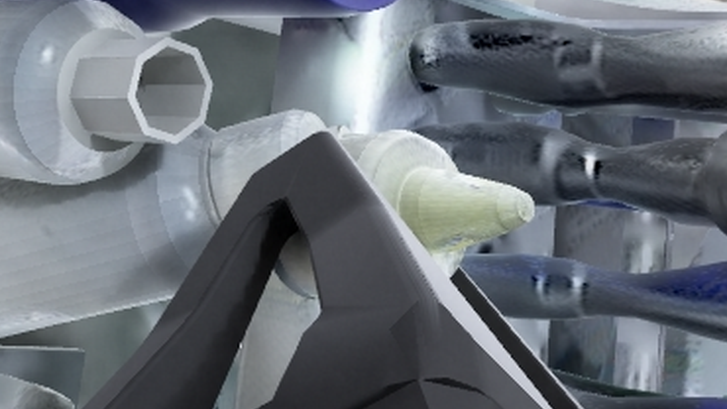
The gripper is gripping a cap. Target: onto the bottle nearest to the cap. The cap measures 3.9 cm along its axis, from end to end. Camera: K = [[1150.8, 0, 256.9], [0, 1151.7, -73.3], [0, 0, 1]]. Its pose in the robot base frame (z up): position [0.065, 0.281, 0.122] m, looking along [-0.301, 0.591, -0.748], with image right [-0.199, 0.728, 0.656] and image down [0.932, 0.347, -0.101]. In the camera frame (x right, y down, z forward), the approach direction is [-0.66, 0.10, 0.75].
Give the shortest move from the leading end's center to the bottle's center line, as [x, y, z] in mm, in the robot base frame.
[-17.6, -9.1, 0.0]
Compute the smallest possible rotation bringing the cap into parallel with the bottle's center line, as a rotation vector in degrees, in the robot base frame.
[-3, 8, 0]
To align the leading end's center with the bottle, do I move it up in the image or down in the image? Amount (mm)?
Up, 19.0 mm
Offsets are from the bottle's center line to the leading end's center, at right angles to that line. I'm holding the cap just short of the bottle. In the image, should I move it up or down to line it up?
up
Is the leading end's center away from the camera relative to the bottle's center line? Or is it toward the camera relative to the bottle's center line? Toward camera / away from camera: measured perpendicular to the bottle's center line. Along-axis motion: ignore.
Away
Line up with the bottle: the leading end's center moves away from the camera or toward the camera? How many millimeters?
Toward, 5.8 mm
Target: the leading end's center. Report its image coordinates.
[314, 220]
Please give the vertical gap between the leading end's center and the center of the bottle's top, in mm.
31.0 mm
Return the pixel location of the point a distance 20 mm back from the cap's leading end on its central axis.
[411, 211]
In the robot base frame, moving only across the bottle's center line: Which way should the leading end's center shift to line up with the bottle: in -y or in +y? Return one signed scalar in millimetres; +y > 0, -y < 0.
-9.1
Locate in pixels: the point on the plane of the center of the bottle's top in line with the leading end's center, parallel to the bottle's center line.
[189, 204]
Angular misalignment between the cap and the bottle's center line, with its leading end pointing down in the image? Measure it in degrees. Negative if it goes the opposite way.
9
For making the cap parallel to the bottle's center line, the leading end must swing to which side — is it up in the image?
Yes
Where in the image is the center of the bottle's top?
[171, 90]
